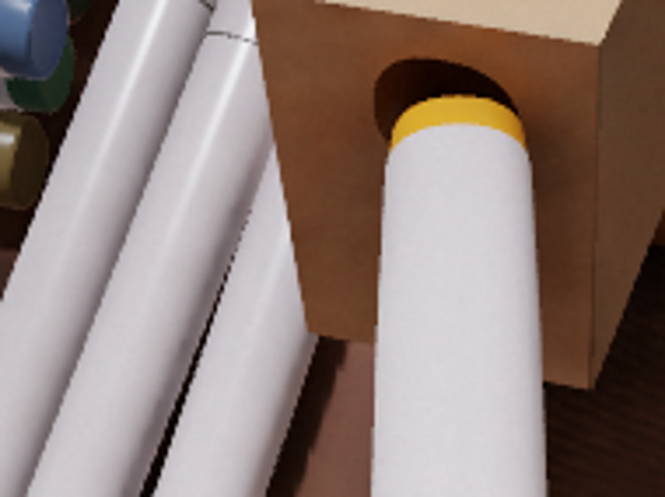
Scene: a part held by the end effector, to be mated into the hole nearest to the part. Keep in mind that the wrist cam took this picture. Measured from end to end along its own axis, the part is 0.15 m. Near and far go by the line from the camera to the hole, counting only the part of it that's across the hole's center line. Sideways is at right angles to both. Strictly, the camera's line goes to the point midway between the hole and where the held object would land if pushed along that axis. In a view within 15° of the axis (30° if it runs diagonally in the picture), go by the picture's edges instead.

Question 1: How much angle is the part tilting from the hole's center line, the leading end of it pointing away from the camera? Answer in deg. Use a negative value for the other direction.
8
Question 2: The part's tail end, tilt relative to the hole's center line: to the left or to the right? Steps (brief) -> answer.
Leading end at (458,142)
30 mm back along its center line: (458,347)
If it were straight, that would be at (361,340)
The difference has a component of 89.5 px to the right
At about 10.28 px/mm, that's 89.5 / 10.28 = 8.7 mm
Its tail end leans asin(8.7 / 30) = 17° that way, so its leading end points to the left
So: Right
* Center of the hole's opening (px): (446,120)
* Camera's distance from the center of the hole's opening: 19.2 cm
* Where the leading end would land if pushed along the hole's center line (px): (466,125)
